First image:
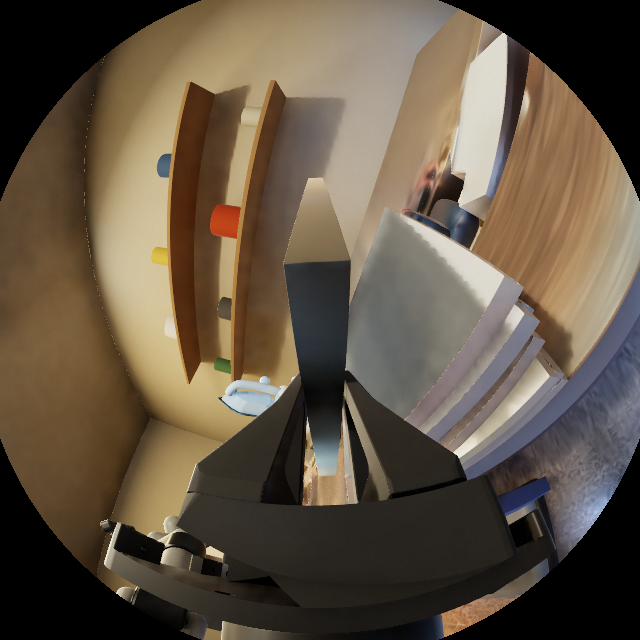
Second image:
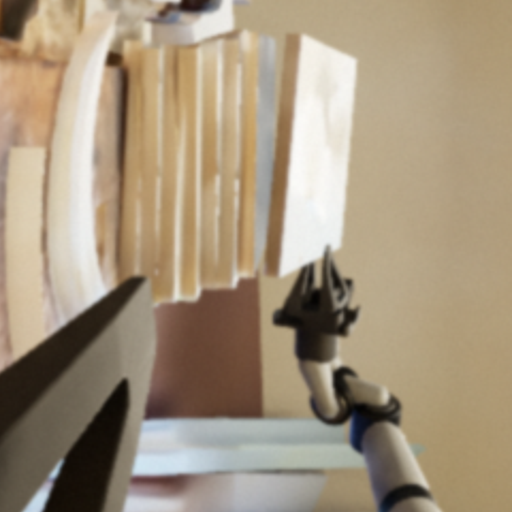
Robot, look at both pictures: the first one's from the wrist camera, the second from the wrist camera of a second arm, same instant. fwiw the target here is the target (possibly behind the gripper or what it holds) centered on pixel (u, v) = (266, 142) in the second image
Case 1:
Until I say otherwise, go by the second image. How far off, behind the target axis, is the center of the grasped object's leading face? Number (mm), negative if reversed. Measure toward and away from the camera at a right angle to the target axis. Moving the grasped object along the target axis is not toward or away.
8.6
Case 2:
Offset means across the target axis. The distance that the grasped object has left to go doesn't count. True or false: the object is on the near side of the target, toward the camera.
False
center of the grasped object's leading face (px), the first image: [330, 313]
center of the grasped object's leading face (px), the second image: [309, 151]
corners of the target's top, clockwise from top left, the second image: [258, 31], [276, 38], [272, 225], [253, 278]
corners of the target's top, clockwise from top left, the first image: [384, 206], [504, 274], [344, 478], [337, 335]
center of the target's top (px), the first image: [373, 323]
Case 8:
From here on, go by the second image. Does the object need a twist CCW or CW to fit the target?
It needs a 6.1° twist CCW.
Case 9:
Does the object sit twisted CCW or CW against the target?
It sits twisted 6.1° CW.
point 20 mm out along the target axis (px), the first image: [357, 319]
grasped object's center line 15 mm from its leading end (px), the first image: [315, 313]
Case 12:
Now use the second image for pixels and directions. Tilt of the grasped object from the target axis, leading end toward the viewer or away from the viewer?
away
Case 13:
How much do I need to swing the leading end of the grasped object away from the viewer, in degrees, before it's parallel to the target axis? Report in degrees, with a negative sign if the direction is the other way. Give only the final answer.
-16.4
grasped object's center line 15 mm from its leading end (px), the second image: [320, 152]
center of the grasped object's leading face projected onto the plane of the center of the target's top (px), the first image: [377, 324]
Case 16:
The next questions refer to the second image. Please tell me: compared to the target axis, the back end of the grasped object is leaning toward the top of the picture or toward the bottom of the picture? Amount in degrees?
down, 4.2°
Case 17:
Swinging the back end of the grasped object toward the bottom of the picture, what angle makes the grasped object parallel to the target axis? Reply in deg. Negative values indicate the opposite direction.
-4.2
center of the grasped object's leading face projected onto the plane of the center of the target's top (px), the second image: [266, 151]
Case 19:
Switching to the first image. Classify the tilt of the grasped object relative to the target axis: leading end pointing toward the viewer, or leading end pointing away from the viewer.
toward
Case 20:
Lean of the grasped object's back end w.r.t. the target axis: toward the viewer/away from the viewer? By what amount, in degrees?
away, 6.8°
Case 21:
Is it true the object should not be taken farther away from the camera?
No
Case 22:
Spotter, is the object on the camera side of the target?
Yes
